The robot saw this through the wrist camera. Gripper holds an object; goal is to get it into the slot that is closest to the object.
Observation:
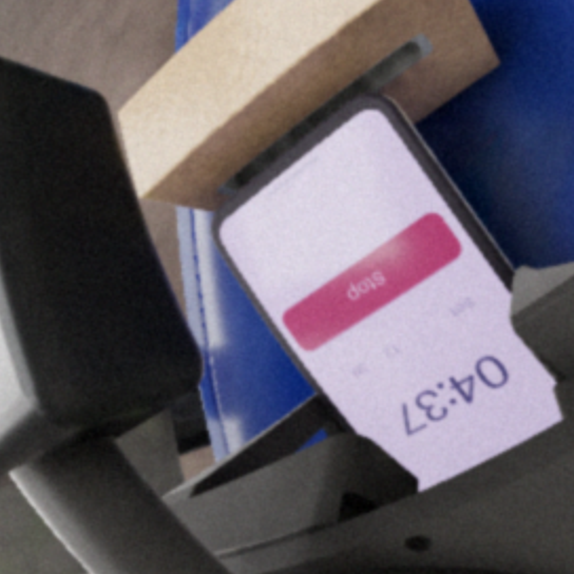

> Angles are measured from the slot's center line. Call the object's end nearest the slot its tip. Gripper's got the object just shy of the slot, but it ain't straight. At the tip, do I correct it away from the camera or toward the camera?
Away
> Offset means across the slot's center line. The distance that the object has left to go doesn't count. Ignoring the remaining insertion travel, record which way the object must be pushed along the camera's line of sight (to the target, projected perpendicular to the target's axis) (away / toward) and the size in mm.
Away, 2.4 mm
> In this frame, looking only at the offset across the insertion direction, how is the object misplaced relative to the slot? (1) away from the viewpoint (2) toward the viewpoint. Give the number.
2
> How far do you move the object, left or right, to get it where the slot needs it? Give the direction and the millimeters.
15.1 mm right
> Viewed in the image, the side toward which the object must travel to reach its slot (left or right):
Right
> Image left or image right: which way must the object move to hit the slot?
Image right
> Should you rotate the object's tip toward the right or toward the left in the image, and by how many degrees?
Toward the right, 7°
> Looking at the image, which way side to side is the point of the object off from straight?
Left
